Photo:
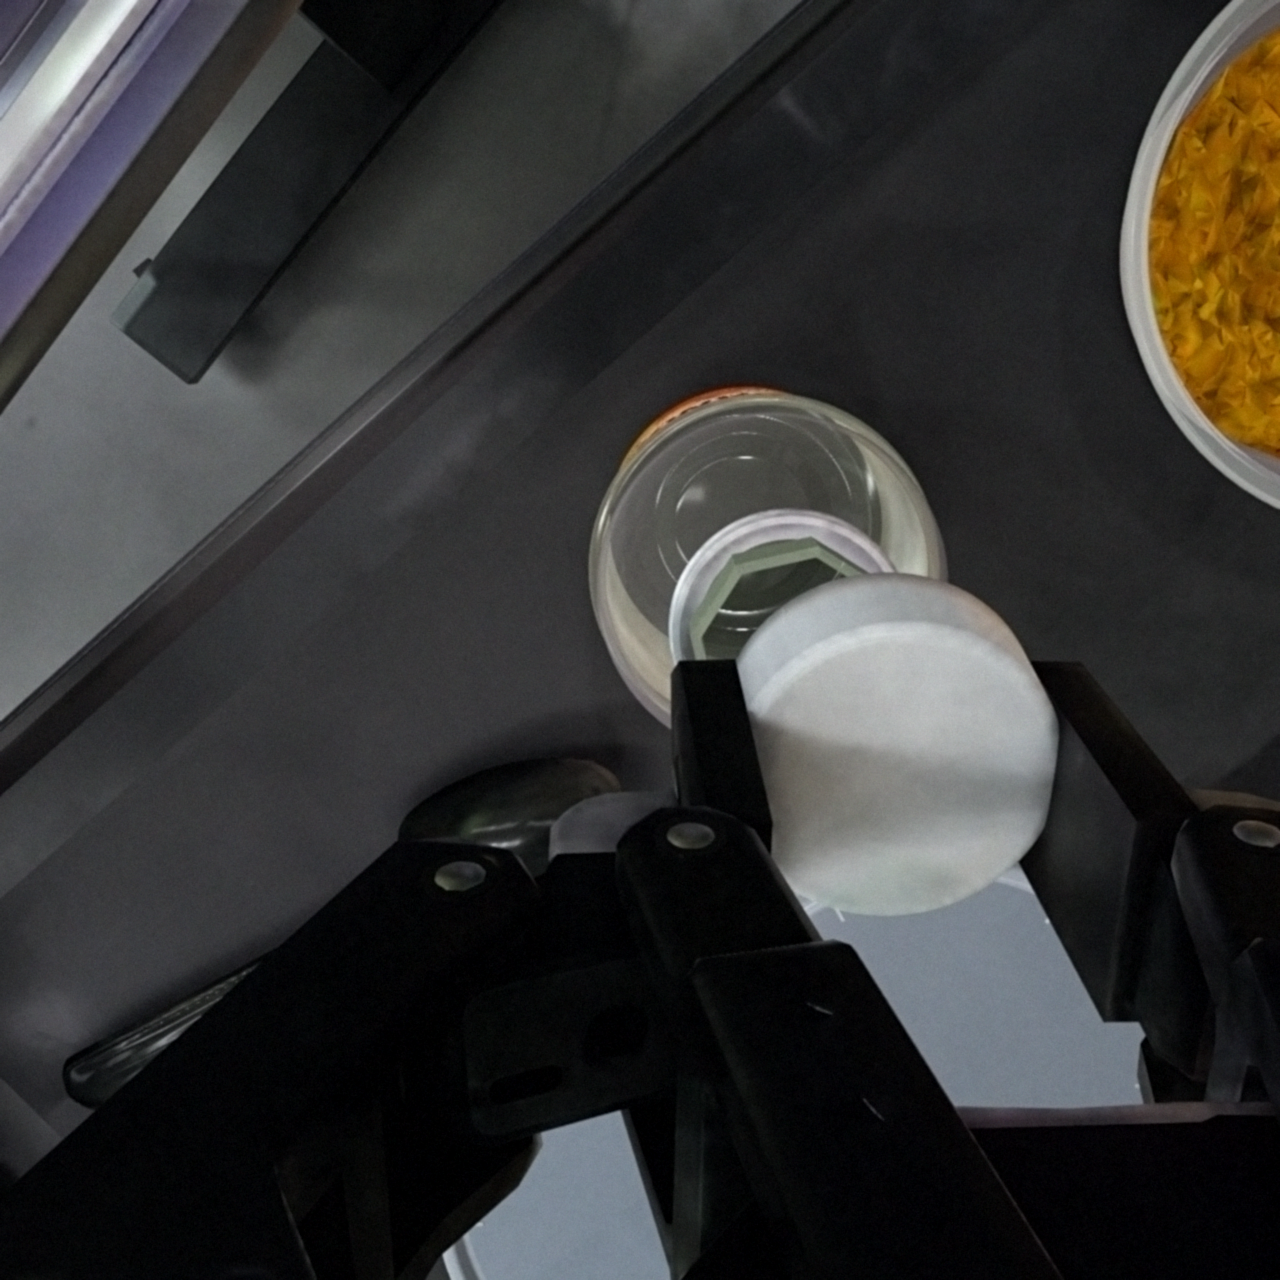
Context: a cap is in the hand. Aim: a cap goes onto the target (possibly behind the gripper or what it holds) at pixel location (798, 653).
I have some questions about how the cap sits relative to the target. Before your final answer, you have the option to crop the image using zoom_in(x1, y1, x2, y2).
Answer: zoom_in(530, 350, 1130, 950)
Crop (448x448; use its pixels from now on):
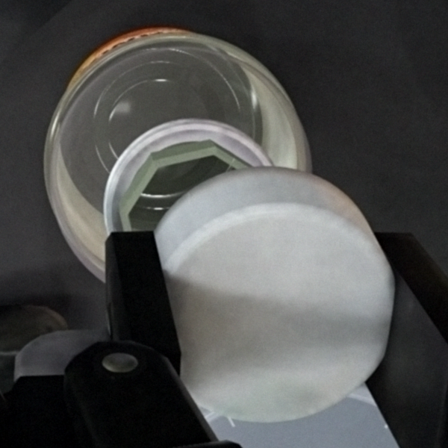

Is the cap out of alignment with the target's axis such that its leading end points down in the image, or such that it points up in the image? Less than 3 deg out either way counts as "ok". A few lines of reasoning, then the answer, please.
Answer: Leading end at (259, 274)
10 mm back along its center line: (269, 306)
If it were straight, that would be at (269, 292)
The difference has a component of 15.0 px down in the image
At about 6.98 px/mm, that's 15.0 / 6.98 = 2.1 mm
Its back end leans asin(2.1 / 10) = 12° that way, so its leading end points up in the image
So: Up

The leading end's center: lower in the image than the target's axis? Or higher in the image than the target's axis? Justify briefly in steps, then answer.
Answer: Leading end at (259, 274), target at (200, 226)
Gap along the axis ≈ 36.6 mm
Pushed straight on, it lands at (229, 223)
Its miss has a component of 3.4 px up in the image
Scale that way ≈ 5.47 px/mm
Offset = 3.4 / 5.47 = 0.6 mm
So: Higher

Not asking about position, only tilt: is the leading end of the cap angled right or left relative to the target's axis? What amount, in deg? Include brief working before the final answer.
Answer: Leading end at (259, 274)
10 mm back along its center line: (269, 306)
If it were straight, that would be at (269, 292)
The difference has a component of 1.2 px right
At about 7.23 px/mm, that's 1.2 / 7.23 = 0.2 mm
Its back end leans asin(0.2 / 10) = 1° that way, so its leading end points left
So: Left, 1 deg

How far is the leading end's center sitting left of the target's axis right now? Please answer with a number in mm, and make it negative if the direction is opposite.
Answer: -5.2

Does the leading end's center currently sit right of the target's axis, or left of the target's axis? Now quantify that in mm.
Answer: Right, 5.2 mm

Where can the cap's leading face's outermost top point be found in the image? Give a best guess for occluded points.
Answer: (267, 164)

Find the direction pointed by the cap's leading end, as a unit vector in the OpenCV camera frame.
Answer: [-0.01, -0.40, 0.92]

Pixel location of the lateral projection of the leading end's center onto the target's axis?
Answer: (223, 278)
